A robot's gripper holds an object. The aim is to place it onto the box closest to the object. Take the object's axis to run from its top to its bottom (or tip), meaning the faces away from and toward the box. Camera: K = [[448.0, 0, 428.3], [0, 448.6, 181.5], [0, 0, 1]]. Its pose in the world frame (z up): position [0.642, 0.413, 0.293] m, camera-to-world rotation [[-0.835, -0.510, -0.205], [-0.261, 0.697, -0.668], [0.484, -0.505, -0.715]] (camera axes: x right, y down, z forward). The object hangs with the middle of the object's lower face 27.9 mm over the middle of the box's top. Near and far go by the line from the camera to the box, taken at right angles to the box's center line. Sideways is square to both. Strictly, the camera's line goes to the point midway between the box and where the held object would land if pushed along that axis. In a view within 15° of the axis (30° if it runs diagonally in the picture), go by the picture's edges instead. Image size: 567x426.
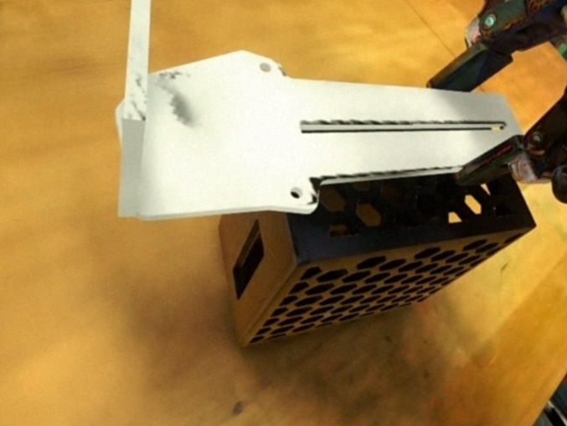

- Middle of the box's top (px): (415, 168)
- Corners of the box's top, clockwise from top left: (262, 96), (484, 110), (539, 226), (301, 264)
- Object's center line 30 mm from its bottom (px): (414, 95)
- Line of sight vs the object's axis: 42°
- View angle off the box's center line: 44°
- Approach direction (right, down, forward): [-0.48, 0.50, 0.72]
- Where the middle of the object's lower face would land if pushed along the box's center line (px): (352, 174)
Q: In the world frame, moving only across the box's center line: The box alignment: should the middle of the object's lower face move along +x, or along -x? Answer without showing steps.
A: -x
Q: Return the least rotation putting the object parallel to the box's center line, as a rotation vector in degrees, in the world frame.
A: [2, 3, 0]
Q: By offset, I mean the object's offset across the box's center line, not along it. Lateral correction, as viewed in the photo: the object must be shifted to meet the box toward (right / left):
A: Right
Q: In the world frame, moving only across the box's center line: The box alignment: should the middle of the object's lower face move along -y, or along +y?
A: -y
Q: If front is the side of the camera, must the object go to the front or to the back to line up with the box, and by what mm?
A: To the back, 27.5 mm.
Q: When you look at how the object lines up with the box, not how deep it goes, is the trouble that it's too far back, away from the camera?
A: No
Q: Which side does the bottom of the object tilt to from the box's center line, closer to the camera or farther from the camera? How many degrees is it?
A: Farther, 2°
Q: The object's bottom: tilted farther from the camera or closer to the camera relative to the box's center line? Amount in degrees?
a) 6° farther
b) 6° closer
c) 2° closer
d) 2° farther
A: d
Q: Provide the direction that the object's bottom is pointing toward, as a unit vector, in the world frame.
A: [0.06, -0.04, -1.00]
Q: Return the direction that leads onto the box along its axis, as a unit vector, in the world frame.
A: [0.00, 0.00, -1.00]
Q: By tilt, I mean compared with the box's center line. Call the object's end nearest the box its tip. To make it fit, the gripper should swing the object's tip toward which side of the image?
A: Right
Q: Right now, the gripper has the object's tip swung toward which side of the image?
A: Left
